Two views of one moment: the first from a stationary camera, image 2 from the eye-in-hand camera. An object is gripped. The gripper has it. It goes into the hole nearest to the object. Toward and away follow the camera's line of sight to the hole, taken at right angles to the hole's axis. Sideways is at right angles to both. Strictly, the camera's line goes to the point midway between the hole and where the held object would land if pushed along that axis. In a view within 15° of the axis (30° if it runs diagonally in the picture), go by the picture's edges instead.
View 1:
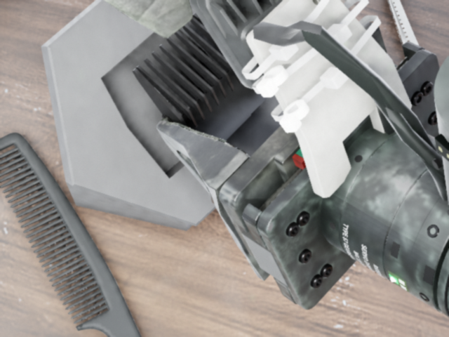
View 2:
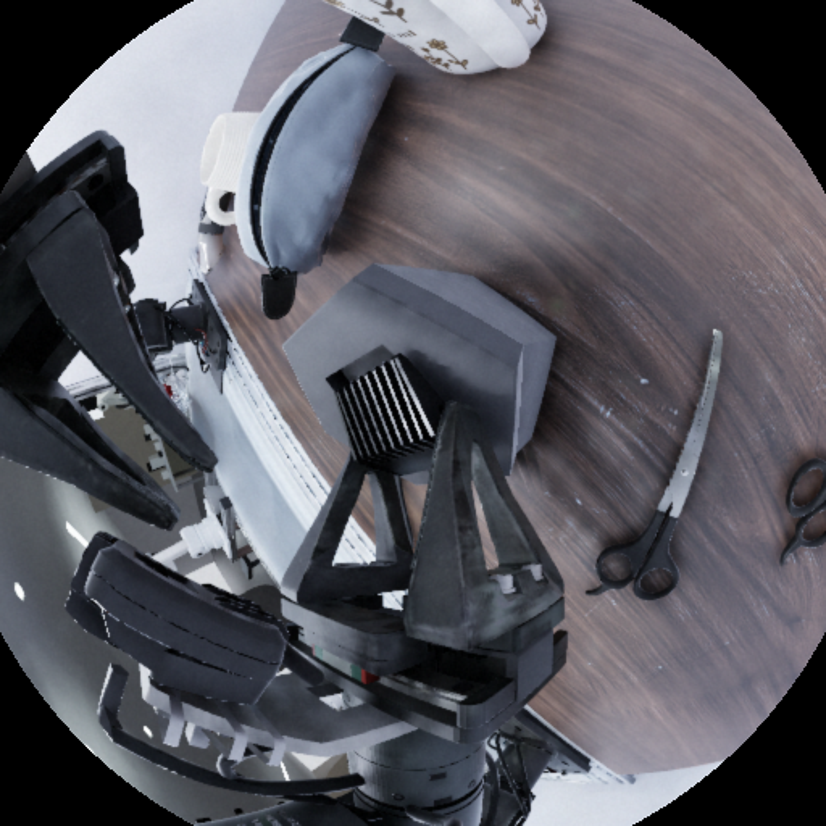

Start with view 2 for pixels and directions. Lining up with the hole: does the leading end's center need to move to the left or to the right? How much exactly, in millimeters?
Left, 7.2 mm

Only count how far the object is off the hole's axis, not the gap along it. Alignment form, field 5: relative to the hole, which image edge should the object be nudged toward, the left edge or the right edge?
Left edge

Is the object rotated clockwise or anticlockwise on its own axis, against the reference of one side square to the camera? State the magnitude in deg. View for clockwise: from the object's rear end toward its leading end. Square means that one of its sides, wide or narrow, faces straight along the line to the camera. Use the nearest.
Clockwise, 28.3°

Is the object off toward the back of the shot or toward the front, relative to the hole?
Toward the front

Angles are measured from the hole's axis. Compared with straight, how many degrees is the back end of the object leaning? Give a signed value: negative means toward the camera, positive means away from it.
-5.8°

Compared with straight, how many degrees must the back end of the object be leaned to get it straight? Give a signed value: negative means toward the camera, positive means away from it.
+5.8°
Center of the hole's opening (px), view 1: (175, 95)
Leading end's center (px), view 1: (198, 86)
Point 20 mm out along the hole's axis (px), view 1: (189, 97)
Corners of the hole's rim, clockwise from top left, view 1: (92, 85), (180, 9), (253, 104), (170, 179)
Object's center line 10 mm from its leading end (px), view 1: (206, 85)
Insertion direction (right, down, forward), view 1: [-0.36, -0.11, 0.93]
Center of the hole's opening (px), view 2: (392, 410)
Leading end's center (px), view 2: (406, 418)
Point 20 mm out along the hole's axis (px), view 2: (371, 443)
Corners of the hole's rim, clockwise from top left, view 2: (320, 381), (390, 339), (474, 443), (393, 457)
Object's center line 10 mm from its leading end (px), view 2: (397, 434)
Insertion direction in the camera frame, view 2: [0.40, -0.69, 0.61]
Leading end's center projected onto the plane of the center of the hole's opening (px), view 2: (411, 410)
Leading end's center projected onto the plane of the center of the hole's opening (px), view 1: (195, 85)

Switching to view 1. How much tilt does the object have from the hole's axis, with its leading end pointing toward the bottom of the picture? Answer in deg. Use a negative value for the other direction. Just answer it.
5.6

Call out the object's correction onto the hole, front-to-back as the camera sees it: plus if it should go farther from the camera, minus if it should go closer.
-8.9 mm
